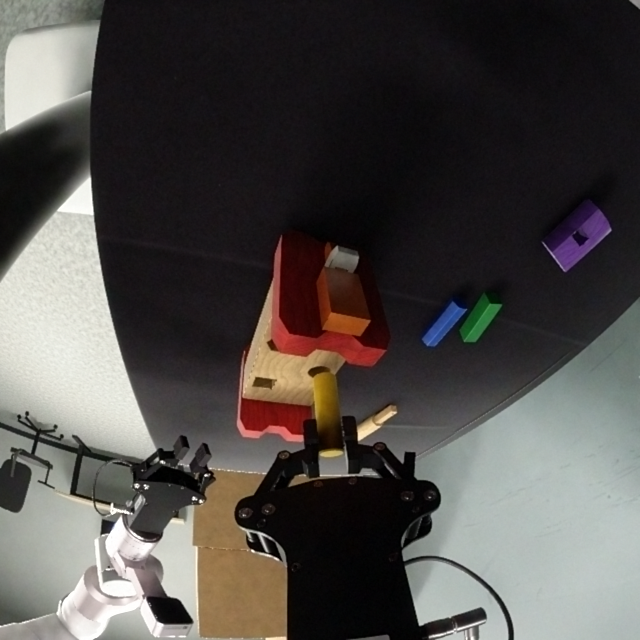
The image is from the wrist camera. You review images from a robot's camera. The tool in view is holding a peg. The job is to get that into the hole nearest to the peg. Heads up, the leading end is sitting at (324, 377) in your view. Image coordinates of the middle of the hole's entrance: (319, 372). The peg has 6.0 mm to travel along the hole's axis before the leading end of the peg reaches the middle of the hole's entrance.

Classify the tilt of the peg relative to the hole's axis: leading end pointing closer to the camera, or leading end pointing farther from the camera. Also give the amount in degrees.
closer, 0.6 degrees

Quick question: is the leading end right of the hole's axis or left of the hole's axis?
right

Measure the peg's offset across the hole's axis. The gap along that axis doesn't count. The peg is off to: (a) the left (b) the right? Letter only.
b

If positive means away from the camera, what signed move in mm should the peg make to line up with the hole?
+3.2 mm

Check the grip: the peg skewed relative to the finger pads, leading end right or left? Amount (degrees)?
right, 0.1 degrees
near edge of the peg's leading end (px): (324, 371)
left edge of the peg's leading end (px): (312, 378)
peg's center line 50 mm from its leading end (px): (331, 447)
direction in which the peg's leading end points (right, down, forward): [-0.07, -0.76, 0.64]
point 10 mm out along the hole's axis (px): (320, 384)
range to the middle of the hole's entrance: 22.1 cm
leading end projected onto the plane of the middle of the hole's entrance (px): (323, 369)
